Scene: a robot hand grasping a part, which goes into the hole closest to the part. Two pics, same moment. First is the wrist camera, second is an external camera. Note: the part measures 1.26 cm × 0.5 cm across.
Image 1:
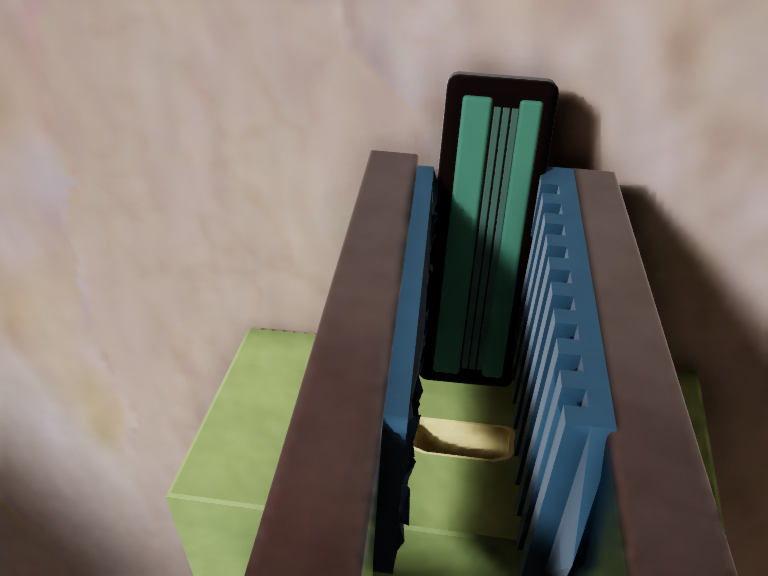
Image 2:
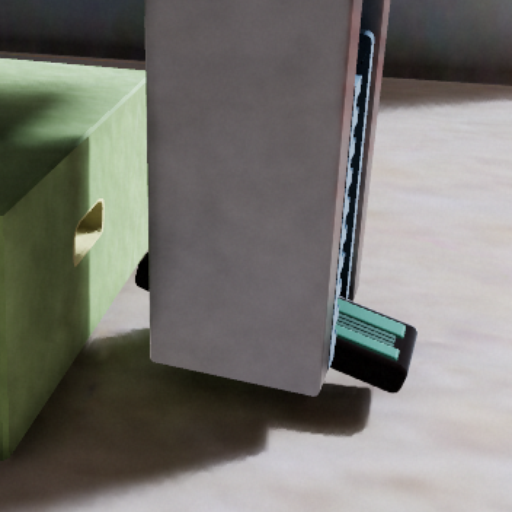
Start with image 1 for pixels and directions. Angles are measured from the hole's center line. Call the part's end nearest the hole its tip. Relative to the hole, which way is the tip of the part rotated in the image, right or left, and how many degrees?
Left, 5 degrees

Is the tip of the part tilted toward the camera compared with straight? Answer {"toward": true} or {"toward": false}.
{"toward": true}

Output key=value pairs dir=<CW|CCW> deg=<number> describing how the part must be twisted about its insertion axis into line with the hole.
dir=CW deg=6

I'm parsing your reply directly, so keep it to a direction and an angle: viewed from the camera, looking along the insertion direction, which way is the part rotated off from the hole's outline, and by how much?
counterclockwise 6°

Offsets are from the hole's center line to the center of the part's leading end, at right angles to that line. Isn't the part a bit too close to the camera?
No

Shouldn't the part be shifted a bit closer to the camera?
Yes

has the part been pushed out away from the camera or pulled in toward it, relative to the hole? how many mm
pushed out away from the camera, 2.6 mm
